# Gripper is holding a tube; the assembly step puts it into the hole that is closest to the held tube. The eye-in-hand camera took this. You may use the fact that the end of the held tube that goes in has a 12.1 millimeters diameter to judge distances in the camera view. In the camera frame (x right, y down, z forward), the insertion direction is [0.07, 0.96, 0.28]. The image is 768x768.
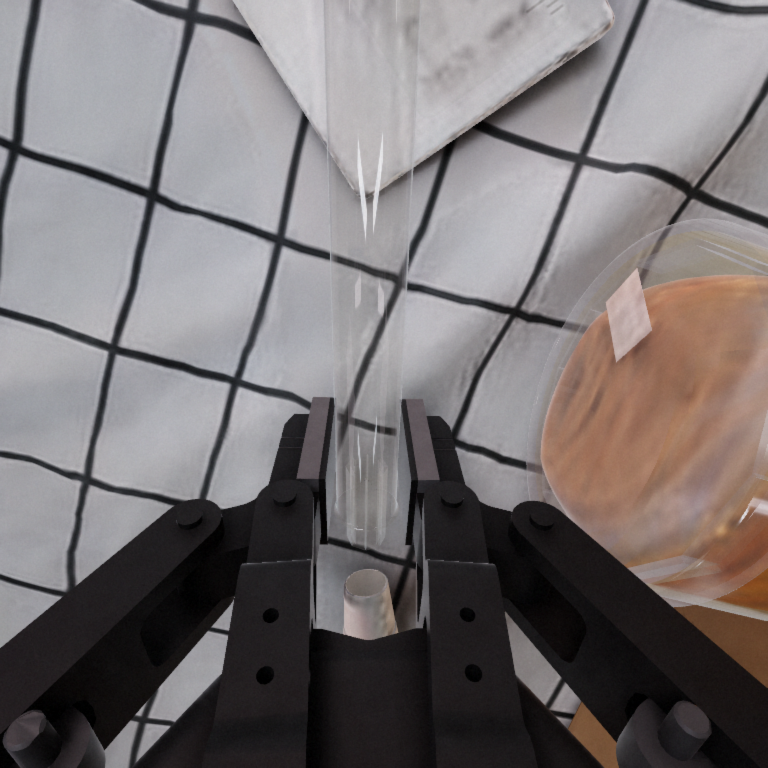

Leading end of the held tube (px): (366,535)
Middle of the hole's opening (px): (365,582)
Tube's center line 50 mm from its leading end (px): (367,409)
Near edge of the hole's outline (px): (367,596)
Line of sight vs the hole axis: 52 degrees
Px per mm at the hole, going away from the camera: 2.0
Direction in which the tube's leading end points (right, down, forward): [-0.03, 0.88, 0.48]
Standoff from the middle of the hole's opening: 14.2 mm

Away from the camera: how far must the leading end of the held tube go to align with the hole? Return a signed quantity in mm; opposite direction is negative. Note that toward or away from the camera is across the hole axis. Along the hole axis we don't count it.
-5.6

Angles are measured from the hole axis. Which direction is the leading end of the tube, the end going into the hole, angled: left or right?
left

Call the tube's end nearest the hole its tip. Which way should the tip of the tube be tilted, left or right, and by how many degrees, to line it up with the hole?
Right, 4 degrees

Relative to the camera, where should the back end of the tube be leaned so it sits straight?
Away from the camera

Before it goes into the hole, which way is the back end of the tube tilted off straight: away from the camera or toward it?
The back end is tilted 13° toward the camera.
